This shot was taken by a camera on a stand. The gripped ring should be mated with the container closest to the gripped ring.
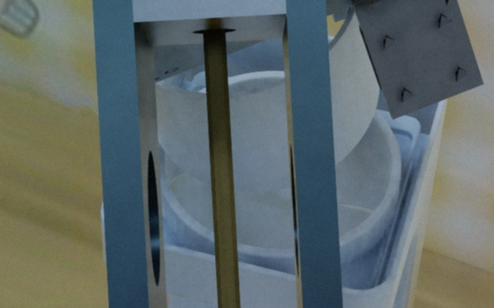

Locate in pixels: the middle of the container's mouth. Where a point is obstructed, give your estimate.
[282, 141]
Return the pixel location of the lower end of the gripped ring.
[263, 89]
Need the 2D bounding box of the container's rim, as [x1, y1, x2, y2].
[96, 10, 450, 297]
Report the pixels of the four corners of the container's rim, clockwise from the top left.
[196, 10], [450, 64], [384, 297], [96, 226]
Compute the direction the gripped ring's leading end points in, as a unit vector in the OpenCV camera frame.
[0.17, 0.49, 0.86]
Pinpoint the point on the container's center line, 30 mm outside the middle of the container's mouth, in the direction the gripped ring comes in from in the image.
[285, 83]
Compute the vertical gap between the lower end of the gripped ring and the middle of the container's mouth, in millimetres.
13.3 mm
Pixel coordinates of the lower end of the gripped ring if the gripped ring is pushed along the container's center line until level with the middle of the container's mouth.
[262, 115]
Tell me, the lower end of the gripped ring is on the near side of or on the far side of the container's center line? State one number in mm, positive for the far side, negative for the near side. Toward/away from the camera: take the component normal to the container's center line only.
12.4
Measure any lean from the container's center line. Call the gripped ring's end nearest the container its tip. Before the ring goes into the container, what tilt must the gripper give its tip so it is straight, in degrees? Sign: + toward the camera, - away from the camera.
+11.9°
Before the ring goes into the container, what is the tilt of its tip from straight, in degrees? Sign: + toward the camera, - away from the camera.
-11.9°
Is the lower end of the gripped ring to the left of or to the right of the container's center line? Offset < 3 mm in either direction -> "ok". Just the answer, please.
Left
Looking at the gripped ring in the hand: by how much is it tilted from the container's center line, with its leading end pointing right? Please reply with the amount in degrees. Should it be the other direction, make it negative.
10.2
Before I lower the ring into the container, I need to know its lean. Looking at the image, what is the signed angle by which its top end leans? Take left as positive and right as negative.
10.2°
